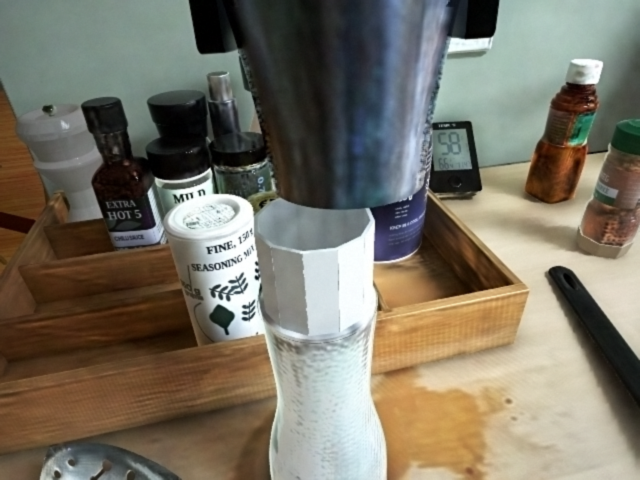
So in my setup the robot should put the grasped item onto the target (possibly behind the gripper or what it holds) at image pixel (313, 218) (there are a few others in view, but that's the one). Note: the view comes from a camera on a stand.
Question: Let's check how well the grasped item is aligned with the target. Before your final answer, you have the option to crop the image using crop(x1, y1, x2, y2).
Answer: crop(210, 10, 570, 370)
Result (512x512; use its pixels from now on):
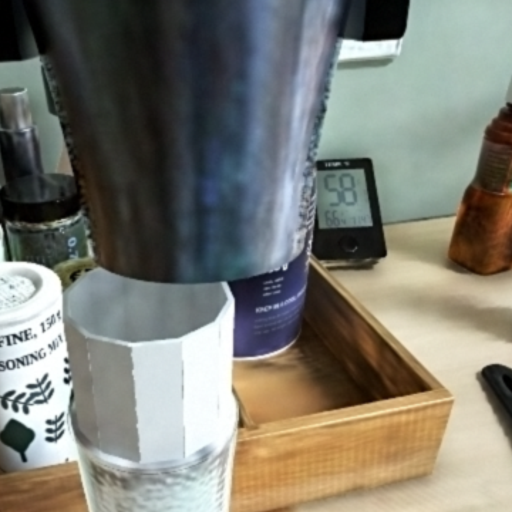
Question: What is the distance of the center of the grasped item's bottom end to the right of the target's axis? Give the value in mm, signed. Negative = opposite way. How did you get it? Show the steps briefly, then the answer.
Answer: Bottom at [195, 242], target at [146, 296]
Gap along the axis ≈ 14.9 mm
Pushed straight on, it lands at [195, 299]
Its miss has a component of 48.9 px to the right
Scale that way ≈ 4.18 px/mm
Offset = 48.9 / 4.18 = 11.7 mm
Answer: 11.7
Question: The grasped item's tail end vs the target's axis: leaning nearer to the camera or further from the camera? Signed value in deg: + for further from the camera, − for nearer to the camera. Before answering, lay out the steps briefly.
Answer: Bottom at [195, 242]
30 mm back along its center line: [191, 100]
If it were straight, that would be at [194, 104]
The difference has a component of 4.2 px further from the camera
At about 1.26 px/mm, that's 4.2 / 1.26 = 3.3 mm
Its tail end leans asin(3.3 / 30) = 6° that way, so its bottom points nearer to the camera
Answer: 6
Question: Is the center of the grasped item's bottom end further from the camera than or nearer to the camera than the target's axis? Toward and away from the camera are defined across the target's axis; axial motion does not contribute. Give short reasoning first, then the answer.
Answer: Bottom at [195, 242], target at [146, 296]
Gap along the axis ≈ 14.9 mm
Pushed straight on, it lands at [195, 299]
Its miss has a component of 4.9 px nearer to the camera
Scale that way ≈ 2.15 px/mm
Offset = 4.9 / 2.15 = 2.3 mm
Answer: nearer
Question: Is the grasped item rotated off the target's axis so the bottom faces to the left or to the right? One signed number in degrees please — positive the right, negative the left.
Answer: 1
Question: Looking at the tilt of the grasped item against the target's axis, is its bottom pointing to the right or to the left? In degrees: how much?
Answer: right, 1 deg
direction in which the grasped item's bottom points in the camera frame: [0.06, 0.89, 0.46]
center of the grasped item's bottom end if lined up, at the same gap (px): [143, 240]
